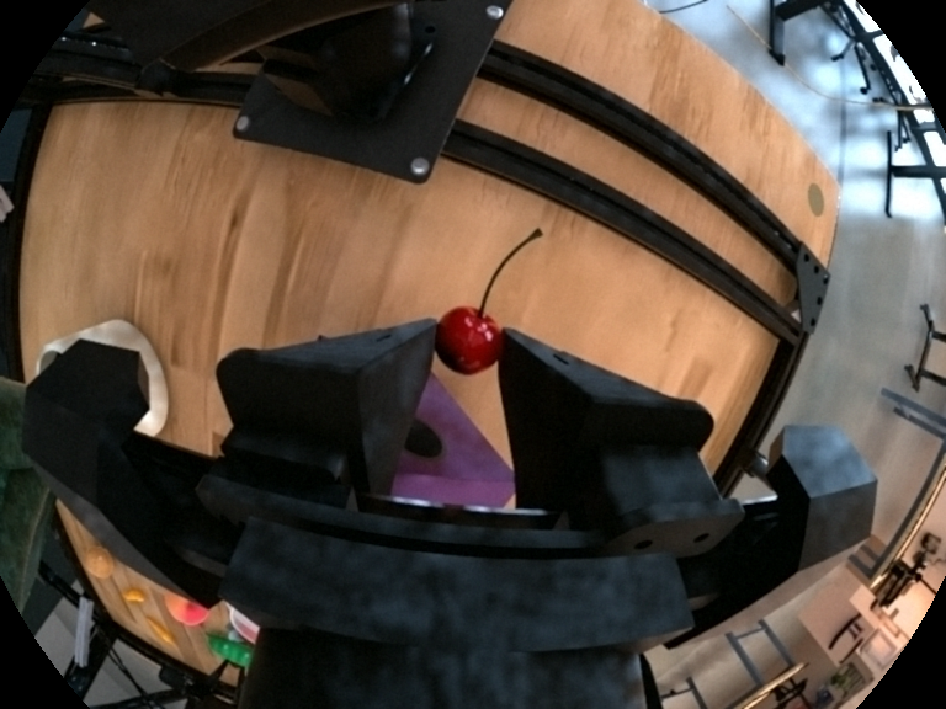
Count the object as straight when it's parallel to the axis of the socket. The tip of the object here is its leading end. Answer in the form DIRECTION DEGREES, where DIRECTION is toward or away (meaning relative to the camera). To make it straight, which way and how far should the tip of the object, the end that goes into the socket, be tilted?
toward 9

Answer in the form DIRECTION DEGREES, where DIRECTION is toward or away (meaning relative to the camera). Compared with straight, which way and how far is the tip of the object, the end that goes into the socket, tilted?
away 9

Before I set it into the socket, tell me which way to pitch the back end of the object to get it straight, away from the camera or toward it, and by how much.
Away from the camera by 9°

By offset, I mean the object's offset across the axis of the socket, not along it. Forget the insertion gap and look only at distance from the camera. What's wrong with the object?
Too close to the camera.

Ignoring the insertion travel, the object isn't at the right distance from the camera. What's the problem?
It's too close to the camera.
